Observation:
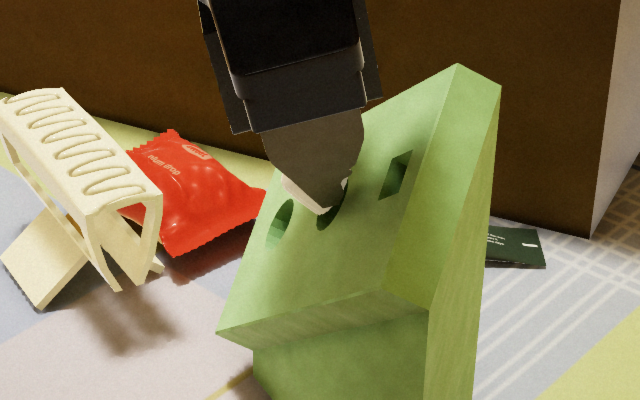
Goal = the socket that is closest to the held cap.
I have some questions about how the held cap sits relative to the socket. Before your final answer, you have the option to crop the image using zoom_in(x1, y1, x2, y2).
zoom_in(280, 120, 400, 240)
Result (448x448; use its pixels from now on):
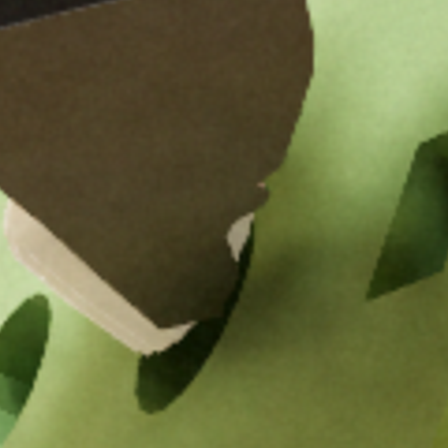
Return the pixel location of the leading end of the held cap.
[192, 265]
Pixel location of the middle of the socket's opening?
[194, 307]
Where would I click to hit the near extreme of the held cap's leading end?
[226, 281]
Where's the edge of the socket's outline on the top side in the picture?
[245, 200]
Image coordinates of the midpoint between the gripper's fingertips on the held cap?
[170, 238]
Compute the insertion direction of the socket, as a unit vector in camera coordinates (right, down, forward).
[0.86, 0.41, 0.30]
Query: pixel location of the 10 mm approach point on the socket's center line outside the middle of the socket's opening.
[78, 251]
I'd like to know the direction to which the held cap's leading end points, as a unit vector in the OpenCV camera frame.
[0.80, 0.49, 0.35]
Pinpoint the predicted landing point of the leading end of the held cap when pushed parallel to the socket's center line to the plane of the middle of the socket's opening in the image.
[206, 271]
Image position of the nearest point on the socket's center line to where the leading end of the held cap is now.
[181, 300]
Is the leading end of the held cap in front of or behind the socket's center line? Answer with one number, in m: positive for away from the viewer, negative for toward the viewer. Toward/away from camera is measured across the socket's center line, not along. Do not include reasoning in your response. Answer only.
0.0012
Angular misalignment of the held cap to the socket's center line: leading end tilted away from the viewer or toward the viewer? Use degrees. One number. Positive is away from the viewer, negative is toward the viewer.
3
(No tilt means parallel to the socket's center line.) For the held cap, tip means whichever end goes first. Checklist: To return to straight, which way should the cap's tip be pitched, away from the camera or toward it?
The tip should be pitched 3° toward the camera.
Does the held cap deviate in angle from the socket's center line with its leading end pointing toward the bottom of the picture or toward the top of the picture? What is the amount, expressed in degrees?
Down, 6 degrees
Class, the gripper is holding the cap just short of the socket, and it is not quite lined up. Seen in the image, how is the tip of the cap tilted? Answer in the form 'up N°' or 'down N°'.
down 6°
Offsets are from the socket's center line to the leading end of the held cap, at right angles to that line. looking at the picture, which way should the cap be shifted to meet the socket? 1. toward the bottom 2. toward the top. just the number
1
